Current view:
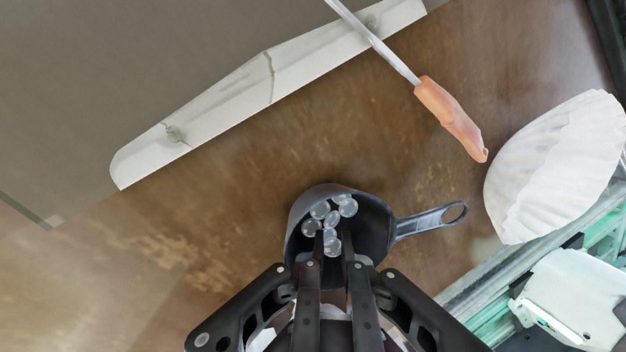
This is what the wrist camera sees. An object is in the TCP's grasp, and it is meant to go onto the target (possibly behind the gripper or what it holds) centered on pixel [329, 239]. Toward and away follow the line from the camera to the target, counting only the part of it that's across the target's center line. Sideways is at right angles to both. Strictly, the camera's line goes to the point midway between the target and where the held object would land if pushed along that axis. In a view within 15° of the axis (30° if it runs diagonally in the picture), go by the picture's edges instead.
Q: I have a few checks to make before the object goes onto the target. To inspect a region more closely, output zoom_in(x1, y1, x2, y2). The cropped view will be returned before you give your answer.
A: zoom_in(280, 220, 380, 320)
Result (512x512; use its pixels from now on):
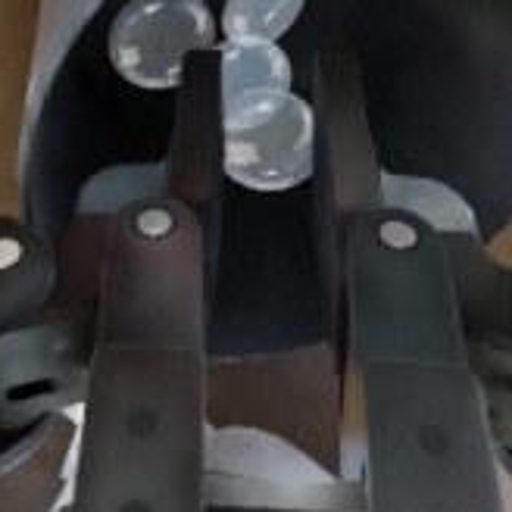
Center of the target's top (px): (252, 101)
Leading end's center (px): (266, 125)
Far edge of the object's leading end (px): (285, 165)
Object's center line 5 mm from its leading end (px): (267, 145)
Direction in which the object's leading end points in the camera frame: [0.08, -0.33, 0.94]
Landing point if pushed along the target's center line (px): (252, 101)
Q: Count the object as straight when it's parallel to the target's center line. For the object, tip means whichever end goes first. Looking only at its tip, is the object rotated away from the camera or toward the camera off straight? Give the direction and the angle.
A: Away from the camera, 11°
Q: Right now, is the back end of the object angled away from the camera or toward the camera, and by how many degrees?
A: Toward the camera, 11 degrees
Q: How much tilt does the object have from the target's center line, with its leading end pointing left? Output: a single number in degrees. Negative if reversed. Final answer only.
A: -18
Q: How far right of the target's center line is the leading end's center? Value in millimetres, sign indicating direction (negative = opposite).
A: 0.1
